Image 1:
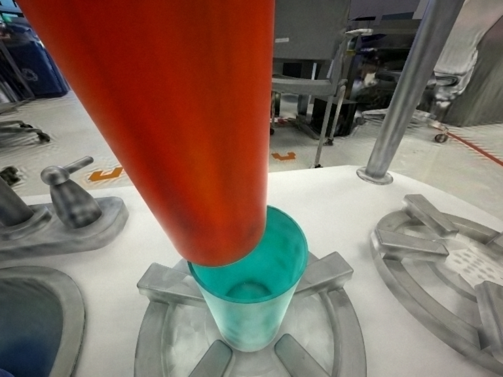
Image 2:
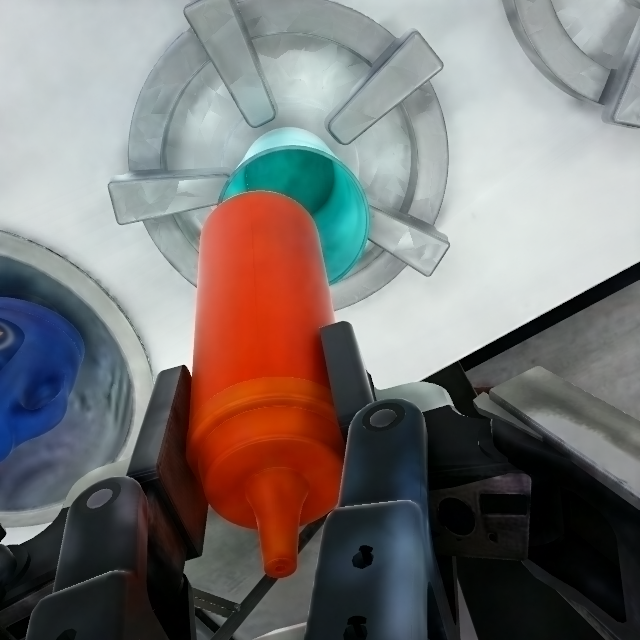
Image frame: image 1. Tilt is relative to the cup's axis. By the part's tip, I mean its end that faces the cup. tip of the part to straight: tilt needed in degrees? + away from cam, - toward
-12°
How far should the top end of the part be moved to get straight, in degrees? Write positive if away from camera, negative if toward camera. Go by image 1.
+12°
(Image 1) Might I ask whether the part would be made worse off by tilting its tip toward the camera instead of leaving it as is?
No
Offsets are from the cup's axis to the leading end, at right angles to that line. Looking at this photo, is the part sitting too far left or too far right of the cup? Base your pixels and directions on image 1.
It's sitting too far left.
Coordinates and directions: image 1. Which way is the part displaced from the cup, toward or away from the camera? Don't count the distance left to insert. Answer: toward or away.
away
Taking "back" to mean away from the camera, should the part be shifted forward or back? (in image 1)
forward
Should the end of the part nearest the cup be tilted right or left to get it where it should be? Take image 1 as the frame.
left
